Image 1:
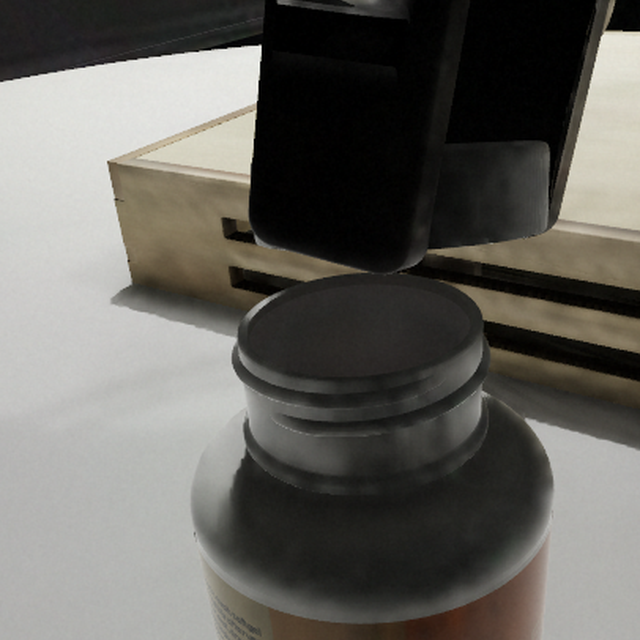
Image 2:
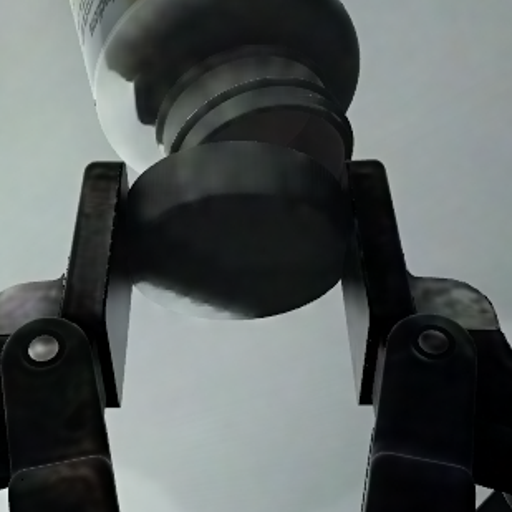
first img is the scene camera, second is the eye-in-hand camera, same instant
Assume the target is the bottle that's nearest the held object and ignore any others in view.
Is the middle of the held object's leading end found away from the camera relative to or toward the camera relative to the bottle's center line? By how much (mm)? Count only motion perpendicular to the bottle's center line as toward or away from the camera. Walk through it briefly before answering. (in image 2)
Image 2: leading end at (234, 213), bottle at (266, 175)
Image 1: leading end at (398, 233), bottle at (358, 320)
Let g be the gap along the axis, d the offset away from image 2's camera, and s the offset to the right in image 2
s ≈ -8.2 mm
In image 2 it looks 4.2 mm out along the axis: 0.73 g + 0.68 d + 0.02 s = 4.2
In image 1 it looks 6.4 mm across the axis (right is positive): -0.95 d - 0.31 s = 6.4
Solving: g = 9.8 mm, d = -4.1 mm
Answer: 4.1 mm toward
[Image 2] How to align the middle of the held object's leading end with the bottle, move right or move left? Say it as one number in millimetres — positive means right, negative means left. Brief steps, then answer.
Leading end at (234, 213), bottle at (266, 175)
Gap along the axis ≈ 9.8 mm
Pushed straight on, it lands at (221, 177)
Its miss has a component of 43.0 px left
Scale that way ≈ 5.25 px/mm
Offset = 43.0 / 5.25 = 8.2 mm
Answer: 8.2
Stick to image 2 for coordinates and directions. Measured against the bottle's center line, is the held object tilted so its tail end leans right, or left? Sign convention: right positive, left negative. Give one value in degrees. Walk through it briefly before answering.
Leading end at (234, 213)
10 mm back along its center line: (236, 259)
If it were straight, that would be at (249, 253)
The difference has a component of 14.0 px left
At about 5.7 px/mm, that's 14.0 / 5.7 = 2.5 mm
Its tail end leans asin(2.5 / 10) = 14° that way, so its leading end points right
Answer: -14
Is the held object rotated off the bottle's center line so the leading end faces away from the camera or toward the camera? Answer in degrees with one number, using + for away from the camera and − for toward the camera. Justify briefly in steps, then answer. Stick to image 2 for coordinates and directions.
Leading end at (234, 213)
10 mm back along its center line: (236, 259)
If it were straight, that would be at (249, 253)
The difference has a component of 1.8 px away from the camera
At about 3.59 px/mm, that's 1.8 / 3.59 = 0.5 mm
Its tail end leans asin(0.5 / 10) = 3° that way, so its leading end points toward the camera
Answer: -3
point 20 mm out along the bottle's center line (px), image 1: (349, 179)
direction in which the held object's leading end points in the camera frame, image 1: [0.06, 0.93, 0.35]
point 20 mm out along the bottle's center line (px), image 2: (298, 251)
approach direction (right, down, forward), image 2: [-0.24, -0.71, 0.66]
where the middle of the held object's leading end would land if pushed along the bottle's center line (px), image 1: (400, 297)
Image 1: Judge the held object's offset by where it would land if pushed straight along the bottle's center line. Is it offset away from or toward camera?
Away
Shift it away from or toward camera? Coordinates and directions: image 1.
Toward
